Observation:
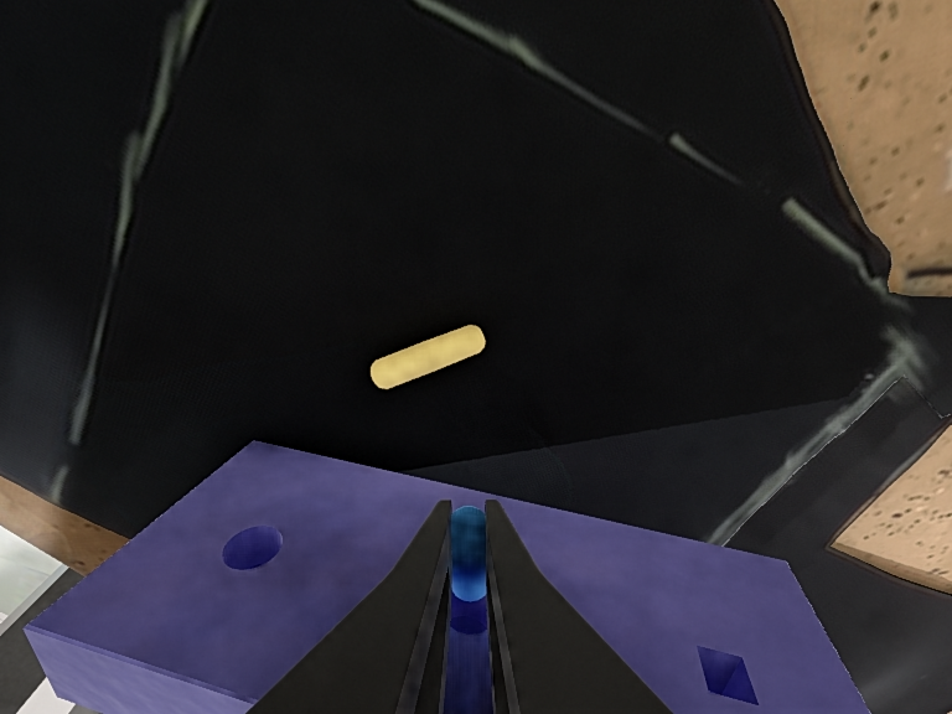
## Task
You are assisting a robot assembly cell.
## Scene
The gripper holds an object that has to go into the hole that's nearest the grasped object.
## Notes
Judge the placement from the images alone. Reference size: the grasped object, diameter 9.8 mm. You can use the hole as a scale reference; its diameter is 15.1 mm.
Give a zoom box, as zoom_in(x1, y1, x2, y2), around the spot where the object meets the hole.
zoom_in(400, 510, 580, 690)
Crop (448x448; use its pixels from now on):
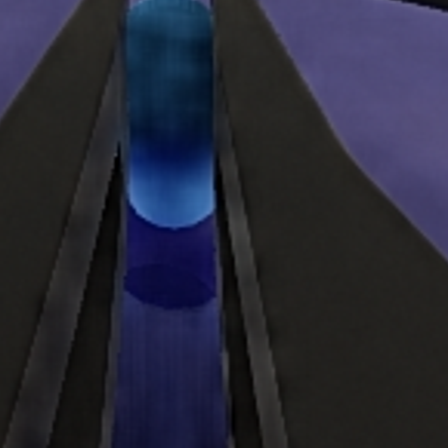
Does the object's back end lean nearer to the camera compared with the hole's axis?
yes
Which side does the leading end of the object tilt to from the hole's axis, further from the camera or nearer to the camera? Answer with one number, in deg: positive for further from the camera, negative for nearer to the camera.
+2
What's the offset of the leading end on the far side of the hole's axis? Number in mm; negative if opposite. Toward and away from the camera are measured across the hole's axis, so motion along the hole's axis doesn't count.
+2.9
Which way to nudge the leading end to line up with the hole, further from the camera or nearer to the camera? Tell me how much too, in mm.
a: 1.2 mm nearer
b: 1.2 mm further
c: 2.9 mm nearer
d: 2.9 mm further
c
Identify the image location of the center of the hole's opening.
[172, 236]
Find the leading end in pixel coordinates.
[175, 195]
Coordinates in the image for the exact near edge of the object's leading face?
[169, 237]
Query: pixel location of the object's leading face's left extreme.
[130, 191]
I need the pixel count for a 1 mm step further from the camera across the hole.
8.9
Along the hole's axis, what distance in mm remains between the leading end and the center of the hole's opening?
2.4 mm
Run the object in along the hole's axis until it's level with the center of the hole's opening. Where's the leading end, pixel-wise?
[173, 210]
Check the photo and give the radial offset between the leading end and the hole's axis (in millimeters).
2.9 mm
